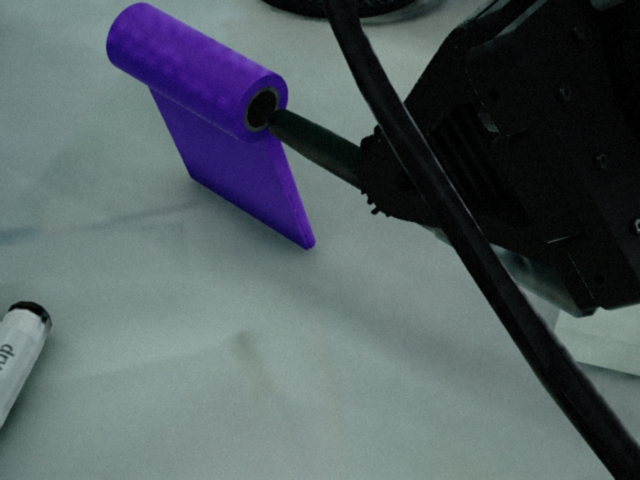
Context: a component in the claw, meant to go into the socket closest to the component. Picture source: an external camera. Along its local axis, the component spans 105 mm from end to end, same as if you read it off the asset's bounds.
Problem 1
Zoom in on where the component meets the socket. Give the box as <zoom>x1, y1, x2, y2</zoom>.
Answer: <zoom>200, 30, 370, 200</zoom>
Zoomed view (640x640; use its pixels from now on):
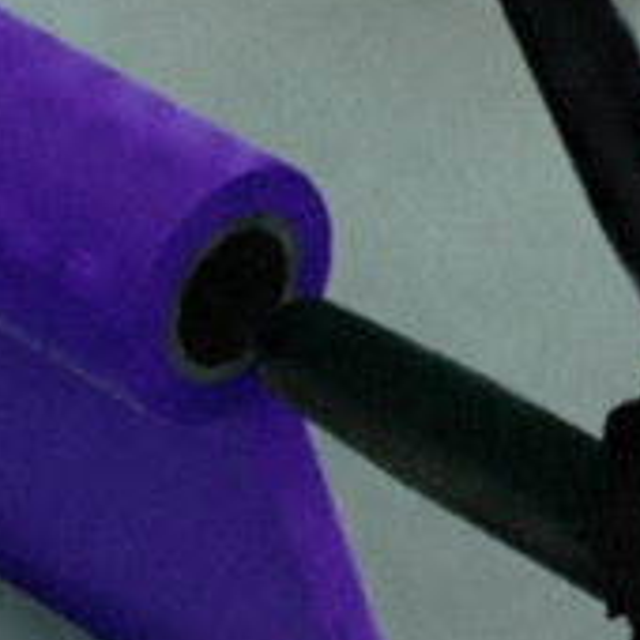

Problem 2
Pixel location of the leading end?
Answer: (269, 329)

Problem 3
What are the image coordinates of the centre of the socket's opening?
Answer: (232, 298)

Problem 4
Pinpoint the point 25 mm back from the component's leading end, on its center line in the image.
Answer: (545, 485)

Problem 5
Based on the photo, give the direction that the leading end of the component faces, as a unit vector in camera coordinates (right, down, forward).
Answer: [-0.82, -0.48, 0.32]

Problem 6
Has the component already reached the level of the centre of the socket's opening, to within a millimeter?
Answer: yes

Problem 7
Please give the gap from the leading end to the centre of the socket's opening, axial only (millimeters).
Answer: 0.7 mm

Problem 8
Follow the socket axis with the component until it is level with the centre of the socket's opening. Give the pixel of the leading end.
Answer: (262, 325)

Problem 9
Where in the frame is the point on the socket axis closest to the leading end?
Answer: (239, 301)

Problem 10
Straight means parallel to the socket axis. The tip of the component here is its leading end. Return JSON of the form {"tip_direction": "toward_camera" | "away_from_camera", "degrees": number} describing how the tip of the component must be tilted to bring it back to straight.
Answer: {"tip_direction": "away_from_camera", "degrees": 14}

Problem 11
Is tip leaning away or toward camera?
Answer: toward

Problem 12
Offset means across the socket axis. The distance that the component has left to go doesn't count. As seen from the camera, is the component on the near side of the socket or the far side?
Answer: far

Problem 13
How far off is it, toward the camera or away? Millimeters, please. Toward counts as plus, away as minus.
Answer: -4.9 mm

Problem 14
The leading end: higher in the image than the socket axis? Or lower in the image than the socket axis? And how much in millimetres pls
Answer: lower, 0.7 mm
